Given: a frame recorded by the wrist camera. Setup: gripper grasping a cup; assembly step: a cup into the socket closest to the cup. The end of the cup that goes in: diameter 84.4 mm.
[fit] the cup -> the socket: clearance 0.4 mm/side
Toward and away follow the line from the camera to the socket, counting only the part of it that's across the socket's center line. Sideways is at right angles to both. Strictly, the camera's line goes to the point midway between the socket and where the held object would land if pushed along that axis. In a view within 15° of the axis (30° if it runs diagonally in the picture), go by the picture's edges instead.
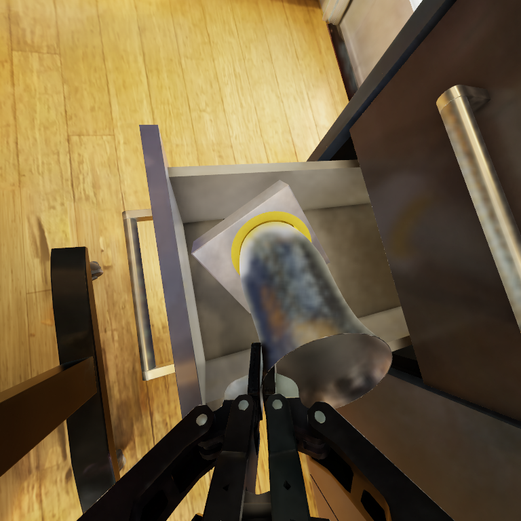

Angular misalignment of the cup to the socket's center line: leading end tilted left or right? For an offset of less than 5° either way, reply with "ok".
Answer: ok

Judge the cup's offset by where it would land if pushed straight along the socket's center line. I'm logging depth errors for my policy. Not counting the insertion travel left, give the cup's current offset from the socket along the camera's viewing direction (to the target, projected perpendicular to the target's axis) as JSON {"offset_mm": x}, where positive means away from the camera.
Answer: {"offset_mm": -7.6}

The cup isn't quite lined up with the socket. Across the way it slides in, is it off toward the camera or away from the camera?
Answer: toward

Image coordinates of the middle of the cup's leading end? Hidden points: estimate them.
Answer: (272, 252)

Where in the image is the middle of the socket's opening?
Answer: (272, 252)

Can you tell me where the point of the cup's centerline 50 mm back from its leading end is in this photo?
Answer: (282, 275)

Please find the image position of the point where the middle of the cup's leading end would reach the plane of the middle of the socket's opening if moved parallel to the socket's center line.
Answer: (270, 247)
